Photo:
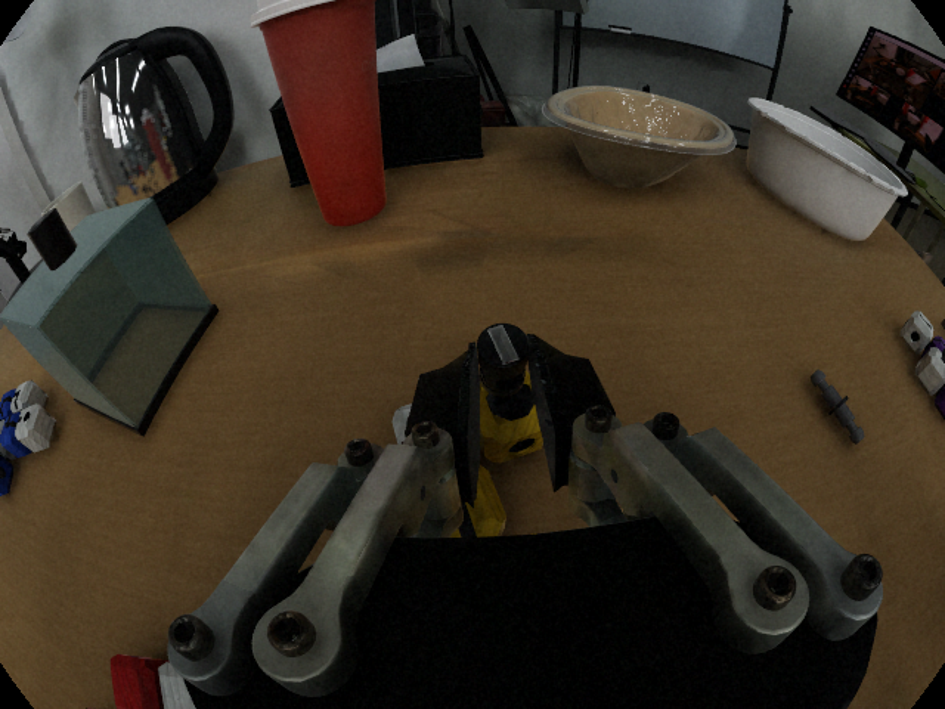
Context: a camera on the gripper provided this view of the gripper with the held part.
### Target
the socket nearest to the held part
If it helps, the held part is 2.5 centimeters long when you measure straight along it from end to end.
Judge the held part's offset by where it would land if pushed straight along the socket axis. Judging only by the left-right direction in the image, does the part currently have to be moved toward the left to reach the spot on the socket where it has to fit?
No

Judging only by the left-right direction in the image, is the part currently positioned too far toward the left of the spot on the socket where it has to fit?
Yes

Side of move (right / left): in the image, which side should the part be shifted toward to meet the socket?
Right

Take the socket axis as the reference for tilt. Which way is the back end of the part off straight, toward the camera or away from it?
Toward the camera, by 9°.

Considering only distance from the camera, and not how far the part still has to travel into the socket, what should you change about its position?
Move it closer to the camera

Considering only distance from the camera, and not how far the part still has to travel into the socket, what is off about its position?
It is too far from the camera

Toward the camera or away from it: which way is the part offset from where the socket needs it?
Away
